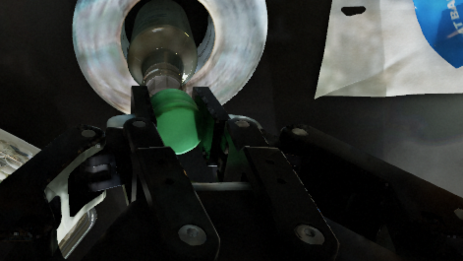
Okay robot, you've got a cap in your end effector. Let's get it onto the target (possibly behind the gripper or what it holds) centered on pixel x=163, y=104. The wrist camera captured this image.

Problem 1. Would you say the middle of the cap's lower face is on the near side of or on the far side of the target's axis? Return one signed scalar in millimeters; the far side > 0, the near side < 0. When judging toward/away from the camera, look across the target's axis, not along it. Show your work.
Leading end at (169, 112), target at (163, 104)
Gap along the axis ≈ 14.8 mm
Pushed straight on, it lands at (168, 98)
Its miss has a component of 5.7 px to the near side
Scale that way ≈ 1.73 px/mm
Offset = 5.7 / 1.73 = 3.3 mm
Answer: -3.3

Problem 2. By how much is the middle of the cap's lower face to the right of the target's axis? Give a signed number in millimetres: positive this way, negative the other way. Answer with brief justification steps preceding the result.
Leading end at (169, 112), target at (163, 104)
Gap along the axis ≈ 14.8 mm
Pushed straight on, it lands at (168, 98)
Its miss has a component of 5.3 px right
Scale that way ≈ 1.95 px/mm
Offset = 5.3 / 1.95 = 2.7 mm
Answer: 2.7

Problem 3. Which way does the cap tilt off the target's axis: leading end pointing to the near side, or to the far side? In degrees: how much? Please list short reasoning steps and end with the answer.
Leading end at (169, 112)
10 mm back along its center line: (173, 122)
If it were straight, that would be at (170, 123)
The difference has a component of 0.4 px to the near side
At about 1.91 px/mm, that's 0.4 / 1.91 = 0.2 mm
Its tail end leans asin(0.2 / 10) = 1° that way, so its leading end points to the far side
Answer: Far side, 1 degree

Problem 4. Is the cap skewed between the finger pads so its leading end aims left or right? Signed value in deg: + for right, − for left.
0
